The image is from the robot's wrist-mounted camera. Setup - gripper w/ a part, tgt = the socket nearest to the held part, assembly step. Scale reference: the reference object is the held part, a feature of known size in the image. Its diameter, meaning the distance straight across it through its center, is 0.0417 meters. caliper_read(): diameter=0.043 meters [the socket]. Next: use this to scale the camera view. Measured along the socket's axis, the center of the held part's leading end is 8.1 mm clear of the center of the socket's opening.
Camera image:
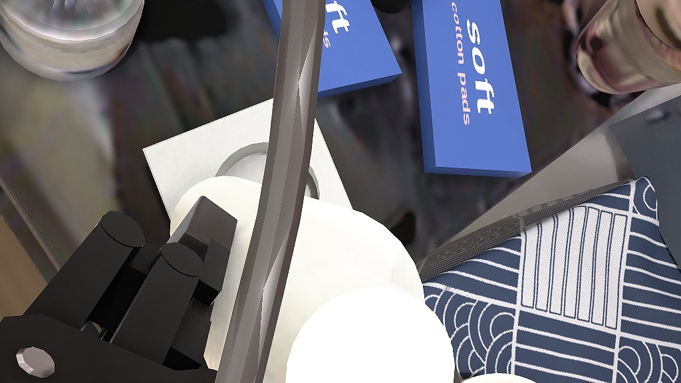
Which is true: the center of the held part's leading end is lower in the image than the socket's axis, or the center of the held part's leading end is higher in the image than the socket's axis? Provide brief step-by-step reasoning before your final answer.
Leading end at [225, 230], socket at [265, 195]
Gap along the axis ≈ 8.1 mm
Pushed straight in, it lands at [227, 231]
Its miss has a component of 35.7 px down in the image
Scale that way ≈ 2.51 px/mm
Offset = 35.7 / 2.51 = 14.2 mm
Final answer: lower
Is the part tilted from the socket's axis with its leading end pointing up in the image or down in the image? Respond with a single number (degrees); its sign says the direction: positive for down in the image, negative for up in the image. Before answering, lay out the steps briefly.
Leading end at [225, 230]
50 mm back along its center line: [240, 244]
If it were straight, that would be at [211, 221]
The difference has a component of 23.1 px down in the image
At about 3.09 px/mm, that's 23.1 / 3.09 = 7.5 mm
Its tail end leans asin(7.5 / 50) = 9° that way, so its leading end points up in the image
Final answer: -9
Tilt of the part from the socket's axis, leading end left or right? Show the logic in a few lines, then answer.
Leading end at [225, 230]
50 mm back along its center line: [240, 244]
If it were straight, that would be at [211, 221]
The difference has a component of 29.4 px right
At about 3.1 px/mm, that's 29.4 / 3.1 = 9.5 mm
Its tail end leans asin(9.5 / 50) = 11° that way, so its leading end points left
Final answer: left
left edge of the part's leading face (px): [169, 231]
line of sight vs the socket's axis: 6 deg
